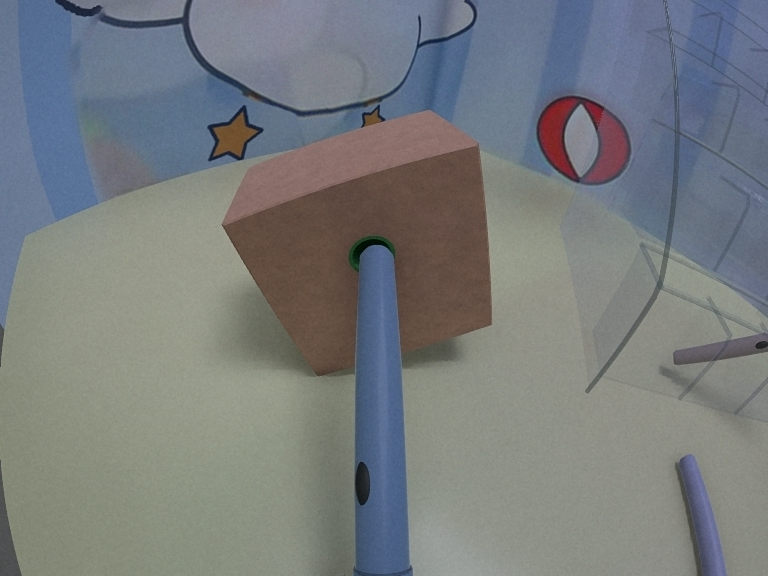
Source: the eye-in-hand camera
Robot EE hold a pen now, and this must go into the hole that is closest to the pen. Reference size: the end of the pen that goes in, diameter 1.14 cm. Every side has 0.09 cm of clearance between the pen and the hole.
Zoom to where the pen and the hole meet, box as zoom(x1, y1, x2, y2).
zoom(260, 110, 530, 380)
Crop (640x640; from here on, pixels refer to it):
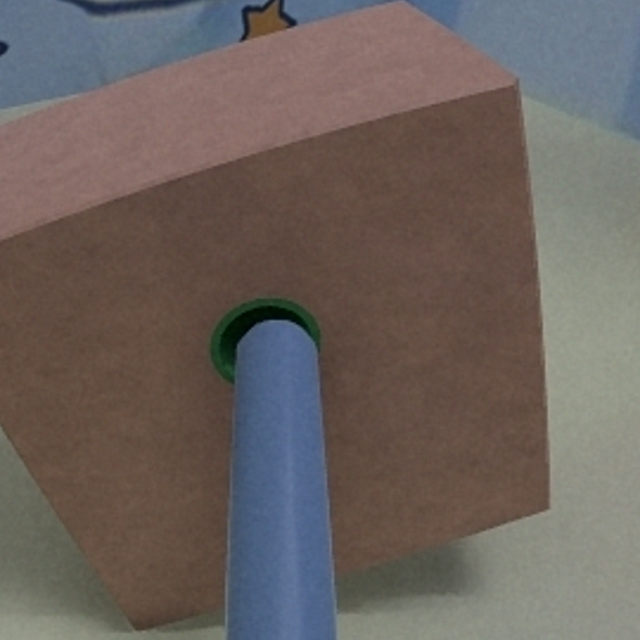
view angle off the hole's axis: 35°
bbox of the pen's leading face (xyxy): [239, 315, 313, 359]
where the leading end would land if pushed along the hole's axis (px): x=265, y=296
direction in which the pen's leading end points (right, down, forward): [-0.02, -0.86, 0.52]
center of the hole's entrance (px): x=265, y=346
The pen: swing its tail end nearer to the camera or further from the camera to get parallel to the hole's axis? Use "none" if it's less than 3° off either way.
nearer
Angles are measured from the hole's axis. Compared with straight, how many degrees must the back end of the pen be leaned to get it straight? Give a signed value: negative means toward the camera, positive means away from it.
-18°
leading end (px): x=276, y=338
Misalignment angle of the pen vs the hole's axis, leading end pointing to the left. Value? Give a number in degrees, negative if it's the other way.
-11
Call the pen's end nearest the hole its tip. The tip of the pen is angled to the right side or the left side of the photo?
It is angled to the right side.
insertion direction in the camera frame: [-0.17, -0.63, 0.76]
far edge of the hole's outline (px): x=275, y=382
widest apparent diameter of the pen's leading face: 74 px
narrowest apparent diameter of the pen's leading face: 45 px
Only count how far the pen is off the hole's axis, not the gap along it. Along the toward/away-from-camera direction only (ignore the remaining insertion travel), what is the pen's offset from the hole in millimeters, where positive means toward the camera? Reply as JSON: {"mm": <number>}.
{"mm": 8}
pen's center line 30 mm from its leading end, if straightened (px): x=322, y=507
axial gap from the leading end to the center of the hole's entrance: 10 mm
